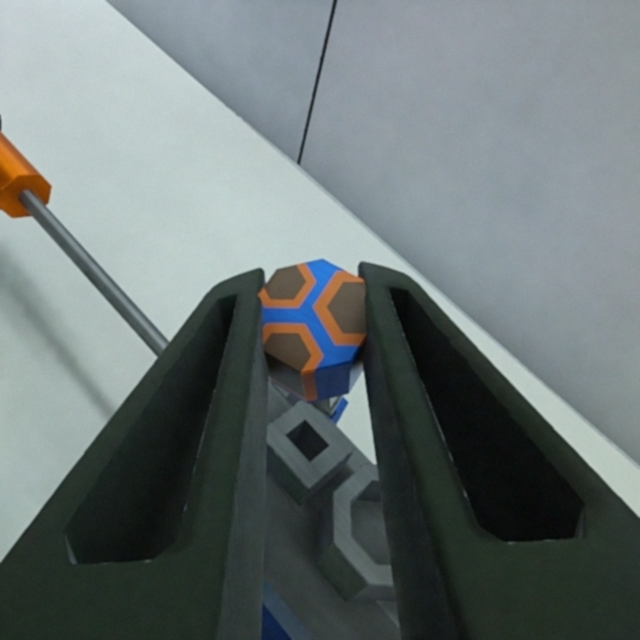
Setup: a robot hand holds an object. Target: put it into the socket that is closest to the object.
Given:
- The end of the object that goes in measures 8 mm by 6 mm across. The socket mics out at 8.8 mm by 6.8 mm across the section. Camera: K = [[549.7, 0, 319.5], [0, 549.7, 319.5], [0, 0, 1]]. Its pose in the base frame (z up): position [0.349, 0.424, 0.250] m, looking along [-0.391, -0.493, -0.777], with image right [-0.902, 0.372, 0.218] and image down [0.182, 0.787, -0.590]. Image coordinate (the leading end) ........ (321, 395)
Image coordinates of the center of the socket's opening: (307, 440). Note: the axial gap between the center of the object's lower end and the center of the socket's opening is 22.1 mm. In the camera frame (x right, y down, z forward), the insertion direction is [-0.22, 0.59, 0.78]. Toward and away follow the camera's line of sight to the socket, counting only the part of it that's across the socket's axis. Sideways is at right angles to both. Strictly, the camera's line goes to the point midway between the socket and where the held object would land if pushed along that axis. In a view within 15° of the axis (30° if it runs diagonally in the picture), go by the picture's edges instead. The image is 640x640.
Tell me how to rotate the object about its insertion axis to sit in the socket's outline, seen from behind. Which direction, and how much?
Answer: Clockwise, 15.4 degrees
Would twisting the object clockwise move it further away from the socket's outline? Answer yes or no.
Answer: No
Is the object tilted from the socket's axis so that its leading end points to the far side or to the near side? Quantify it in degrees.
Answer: 18.8° to the far side
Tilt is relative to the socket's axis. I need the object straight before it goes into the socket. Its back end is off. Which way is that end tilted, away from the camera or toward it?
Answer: Toward the camera.
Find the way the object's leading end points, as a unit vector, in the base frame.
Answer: [-0.32, -0.14, -0.94]
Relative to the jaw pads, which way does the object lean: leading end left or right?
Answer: right
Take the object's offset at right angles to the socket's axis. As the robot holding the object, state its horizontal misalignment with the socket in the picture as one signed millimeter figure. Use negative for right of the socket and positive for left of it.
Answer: +1.5 mm
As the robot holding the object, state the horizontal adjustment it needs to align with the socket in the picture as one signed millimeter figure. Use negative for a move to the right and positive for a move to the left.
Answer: -1.5 mm
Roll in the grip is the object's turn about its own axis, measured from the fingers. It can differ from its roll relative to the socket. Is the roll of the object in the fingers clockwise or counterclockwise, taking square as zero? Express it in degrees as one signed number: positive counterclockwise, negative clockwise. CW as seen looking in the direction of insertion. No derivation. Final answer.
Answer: -34.9
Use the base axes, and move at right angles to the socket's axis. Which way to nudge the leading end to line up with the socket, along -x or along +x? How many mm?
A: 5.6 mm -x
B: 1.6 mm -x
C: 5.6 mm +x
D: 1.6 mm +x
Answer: B
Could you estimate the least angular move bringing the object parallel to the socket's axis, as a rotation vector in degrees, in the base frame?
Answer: [8, -19, 0]
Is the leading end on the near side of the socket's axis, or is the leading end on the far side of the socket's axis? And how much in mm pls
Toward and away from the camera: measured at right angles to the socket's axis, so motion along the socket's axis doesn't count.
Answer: 0.9 mm to the near side
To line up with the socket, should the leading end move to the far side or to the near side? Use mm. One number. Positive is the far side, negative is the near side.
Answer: +0.9
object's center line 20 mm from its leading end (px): (317, 364)
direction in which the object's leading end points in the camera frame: [0.03, 0.39, 0.92]
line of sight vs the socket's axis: 27.1°
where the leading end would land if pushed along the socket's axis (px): (300, 440)
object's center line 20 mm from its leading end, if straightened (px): (345, 340)
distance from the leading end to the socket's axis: 1.7 mm
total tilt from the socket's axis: 20.2°
